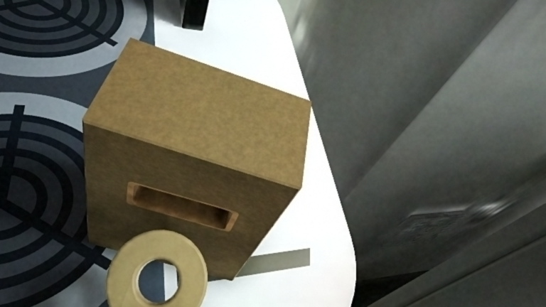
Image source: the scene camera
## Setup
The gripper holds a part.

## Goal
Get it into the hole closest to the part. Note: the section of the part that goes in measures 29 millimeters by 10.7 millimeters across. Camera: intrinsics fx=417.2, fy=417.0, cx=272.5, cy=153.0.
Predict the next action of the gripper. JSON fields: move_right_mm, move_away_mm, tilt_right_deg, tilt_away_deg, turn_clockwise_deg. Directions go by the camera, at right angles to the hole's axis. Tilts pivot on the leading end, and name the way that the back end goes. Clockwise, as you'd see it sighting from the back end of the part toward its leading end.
{"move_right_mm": 0.4, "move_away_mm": -1.5, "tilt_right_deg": -1, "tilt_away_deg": -22, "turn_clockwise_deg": 1}
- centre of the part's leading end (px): (172,232)
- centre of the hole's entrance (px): (181,208)
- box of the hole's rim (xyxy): [131, 183, 233, 230]
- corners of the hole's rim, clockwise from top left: (134,183), (233,212), (224,230), (131,203)
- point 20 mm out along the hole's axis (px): (163,266)
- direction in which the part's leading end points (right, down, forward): [0.24, -0.93, 0.29]
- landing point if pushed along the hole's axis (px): (180,209)
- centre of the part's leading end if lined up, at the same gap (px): (174,230)
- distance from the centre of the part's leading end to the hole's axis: 2 mm
